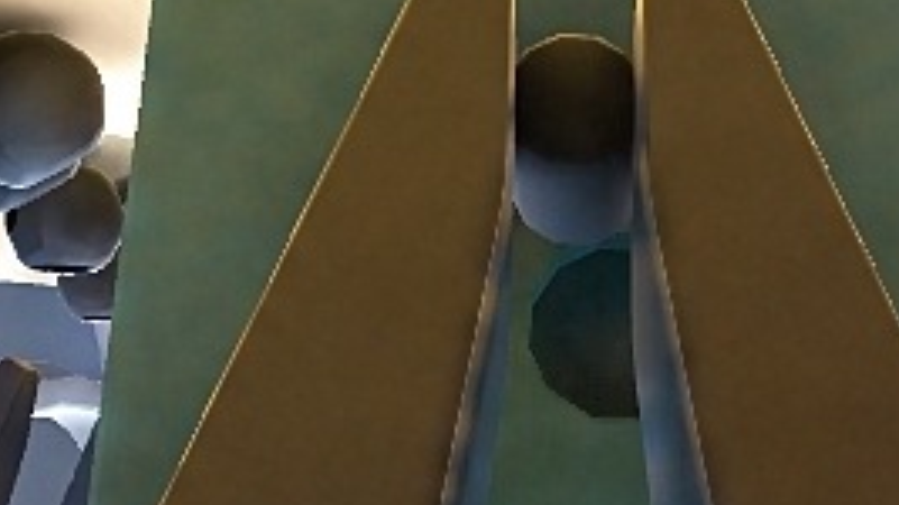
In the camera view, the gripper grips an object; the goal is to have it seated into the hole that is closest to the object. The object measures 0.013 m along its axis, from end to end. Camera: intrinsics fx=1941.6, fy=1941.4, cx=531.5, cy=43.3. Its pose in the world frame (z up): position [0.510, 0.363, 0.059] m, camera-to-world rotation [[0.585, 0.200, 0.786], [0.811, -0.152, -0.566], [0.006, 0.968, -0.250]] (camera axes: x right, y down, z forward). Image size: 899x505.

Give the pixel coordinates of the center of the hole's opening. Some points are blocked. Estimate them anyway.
(619, 324)
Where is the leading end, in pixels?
(577, 185)
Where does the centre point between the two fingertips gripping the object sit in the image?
(563, 5)
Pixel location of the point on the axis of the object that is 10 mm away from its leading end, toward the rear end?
(574, 116)
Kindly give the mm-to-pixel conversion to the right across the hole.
14.6
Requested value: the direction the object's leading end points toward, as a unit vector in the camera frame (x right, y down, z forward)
[0.04, 0.44, 0.90]
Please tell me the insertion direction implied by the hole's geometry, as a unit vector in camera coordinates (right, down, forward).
[0.02, 0.25, 0.97]
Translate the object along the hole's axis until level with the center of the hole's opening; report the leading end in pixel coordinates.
(575, 246)
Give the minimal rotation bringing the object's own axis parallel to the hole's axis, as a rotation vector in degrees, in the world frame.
[7, 9, -1]
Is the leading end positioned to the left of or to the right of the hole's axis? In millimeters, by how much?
3.0 mm left
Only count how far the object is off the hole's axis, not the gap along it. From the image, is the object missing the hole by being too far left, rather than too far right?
Yes
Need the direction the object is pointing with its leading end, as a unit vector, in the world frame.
[0.81, -0.55, 0.20]
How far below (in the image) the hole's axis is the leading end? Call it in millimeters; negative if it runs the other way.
-5.4
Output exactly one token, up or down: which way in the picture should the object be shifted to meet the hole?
down
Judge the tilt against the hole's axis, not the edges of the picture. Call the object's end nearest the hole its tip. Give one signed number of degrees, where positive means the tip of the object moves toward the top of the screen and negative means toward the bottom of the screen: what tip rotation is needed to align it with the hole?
11
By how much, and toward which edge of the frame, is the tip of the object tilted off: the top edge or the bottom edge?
11° toward the bottom edge
